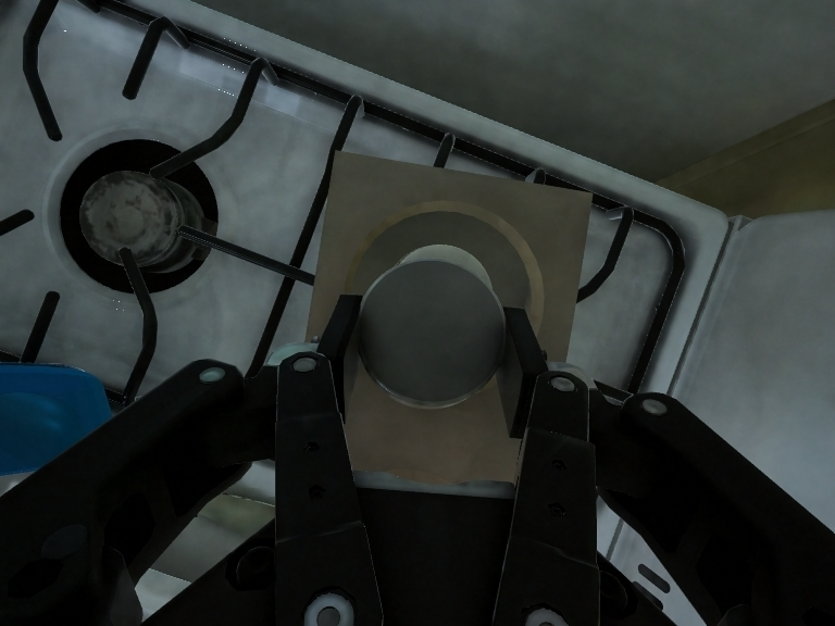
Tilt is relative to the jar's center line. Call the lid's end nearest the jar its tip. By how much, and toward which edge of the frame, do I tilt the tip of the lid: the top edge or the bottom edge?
17° toward the top edge
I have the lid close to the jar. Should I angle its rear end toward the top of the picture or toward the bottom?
Bottom
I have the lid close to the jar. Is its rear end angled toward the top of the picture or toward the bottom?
Top
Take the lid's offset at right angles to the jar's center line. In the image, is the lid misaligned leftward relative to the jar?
Yes
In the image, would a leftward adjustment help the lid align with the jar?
No
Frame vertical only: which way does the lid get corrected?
Toward the top
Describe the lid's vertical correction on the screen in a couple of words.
Move it up
